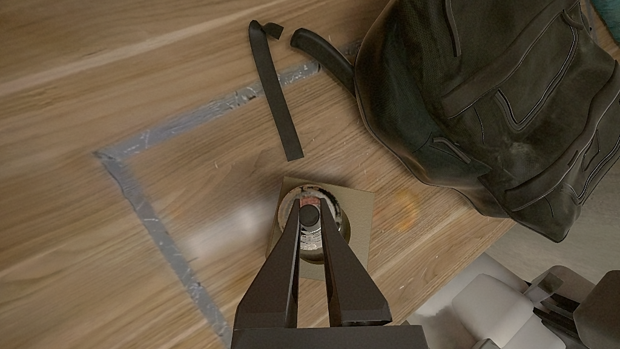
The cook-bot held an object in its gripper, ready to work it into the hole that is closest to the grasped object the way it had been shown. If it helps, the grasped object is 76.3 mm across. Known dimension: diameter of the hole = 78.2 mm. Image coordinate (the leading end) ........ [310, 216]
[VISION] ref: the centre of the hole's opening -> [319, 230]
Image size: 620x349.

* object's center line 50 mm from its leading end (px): [309, 216]
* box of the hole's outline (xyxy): [287, 198, 350, 264]
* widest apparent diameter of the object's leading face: 65 px
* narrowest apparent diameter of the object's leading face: 64 px
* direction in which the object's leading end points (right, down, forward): [0.01, 0.19, 0.98]
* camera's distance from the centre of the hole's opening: 27.1 cm

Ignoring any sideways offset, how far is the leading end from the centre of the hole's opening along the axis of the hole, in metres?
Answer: Unclear from nearly end-on: about 0.0000 to 0.0150 m. A side view would settle it.
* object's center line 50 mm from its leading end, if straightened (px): [315, 215]
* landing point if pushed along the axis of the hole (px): [309, 216]

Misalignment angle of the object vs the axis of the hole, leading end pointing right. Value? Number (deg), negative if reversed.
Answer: 7

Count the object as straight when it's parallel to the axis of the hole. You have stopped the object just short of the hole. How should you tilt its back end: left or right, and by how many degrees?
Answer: Right, 7°

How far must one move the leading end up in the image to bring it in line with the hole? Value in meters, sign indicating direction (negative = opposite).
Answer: -0.0171

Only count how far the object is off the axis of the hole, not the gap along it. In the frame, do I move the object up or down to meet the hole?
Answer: down

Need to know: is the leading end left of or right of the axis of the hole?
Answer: left

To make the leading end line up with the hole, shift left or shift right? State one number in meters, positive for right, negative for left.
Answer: 0.0127
